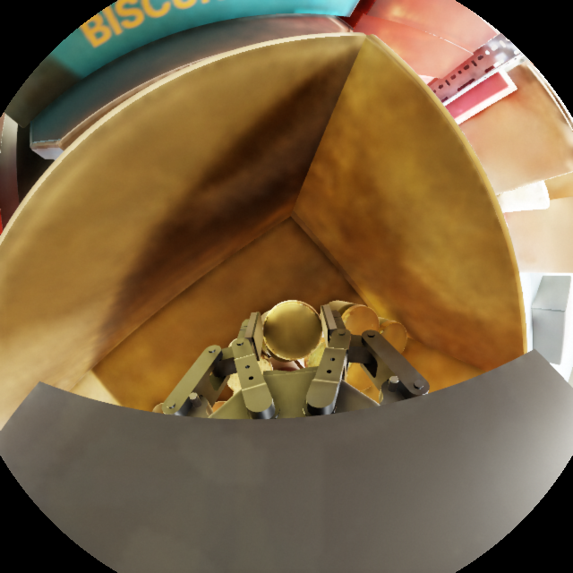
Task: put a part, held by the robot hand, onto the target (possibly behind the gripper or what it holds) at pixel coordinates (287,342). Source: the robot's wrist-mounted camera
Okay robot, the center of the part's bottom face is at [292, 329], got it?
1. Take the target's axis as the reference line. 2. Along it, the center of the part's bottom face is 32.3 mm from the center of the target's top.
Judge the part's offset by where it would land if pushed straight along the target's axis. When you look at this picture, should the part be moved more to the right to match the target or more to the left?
right

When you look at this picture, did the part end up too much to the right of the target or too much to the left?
left

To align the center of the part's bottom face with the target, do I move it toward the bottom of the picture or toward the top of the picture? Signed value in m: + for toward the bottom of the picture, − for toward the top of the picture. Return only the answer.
0.0203

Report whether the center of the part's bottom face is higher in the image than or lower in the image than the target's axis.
Higher

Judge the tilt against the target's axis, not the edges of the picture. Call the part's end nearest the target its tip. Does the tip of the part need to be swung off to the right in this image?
No.
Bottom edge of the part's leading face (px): [292, 358]
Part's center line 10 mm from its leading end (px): [292, 331]
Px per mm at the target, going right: 1.0
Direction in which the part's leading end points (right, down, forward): [0.06, 0.05, 1.00]
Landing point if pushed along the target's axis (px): [284, 323]
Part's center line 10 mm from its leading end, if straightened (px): [295, 332]
